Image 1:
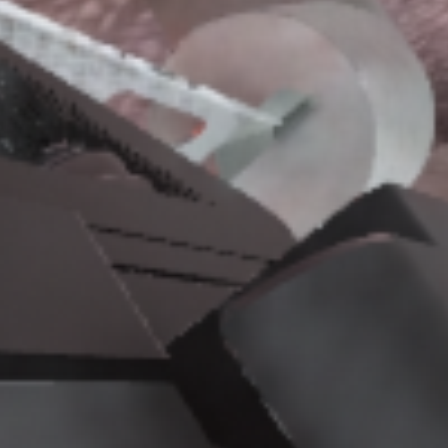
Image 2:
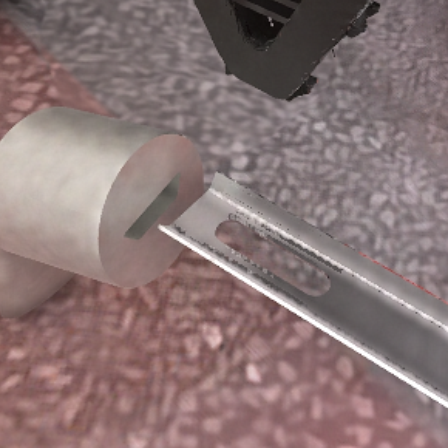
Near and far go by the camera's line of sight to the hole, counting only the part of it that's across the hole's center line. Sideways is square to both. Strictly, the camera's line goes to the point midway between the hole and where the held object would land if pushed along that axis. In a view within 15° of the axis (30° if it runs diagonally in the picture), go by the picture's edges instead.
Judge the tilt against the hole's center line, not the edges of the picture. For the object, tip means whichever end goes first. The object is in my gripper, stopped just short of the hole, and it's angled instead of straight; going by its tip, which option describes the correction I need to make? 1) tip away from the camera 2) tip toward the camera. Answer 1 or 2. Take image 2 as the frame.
1

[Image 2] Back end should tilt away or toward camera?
toward

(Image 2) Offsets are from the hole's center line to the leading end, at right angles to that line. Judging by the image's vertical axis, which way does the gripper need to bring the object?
Down

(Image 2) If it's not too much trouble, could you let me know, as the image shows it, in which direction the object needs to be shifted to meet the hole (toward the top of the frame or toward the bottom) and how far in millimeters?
Toward the bottom of the frame, 4 mm

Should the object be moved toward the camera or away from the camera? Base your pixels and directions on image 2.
toward the camera

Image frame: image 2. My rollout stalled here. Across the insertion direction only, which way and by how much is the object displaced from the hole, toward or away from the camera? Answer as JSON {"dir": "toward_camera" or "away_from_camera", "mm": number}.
{"dir": "away_from_camera", "mm": 3}

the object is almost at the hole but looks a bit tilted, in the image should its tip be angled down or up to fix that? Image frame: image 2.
its tip should be angled down.
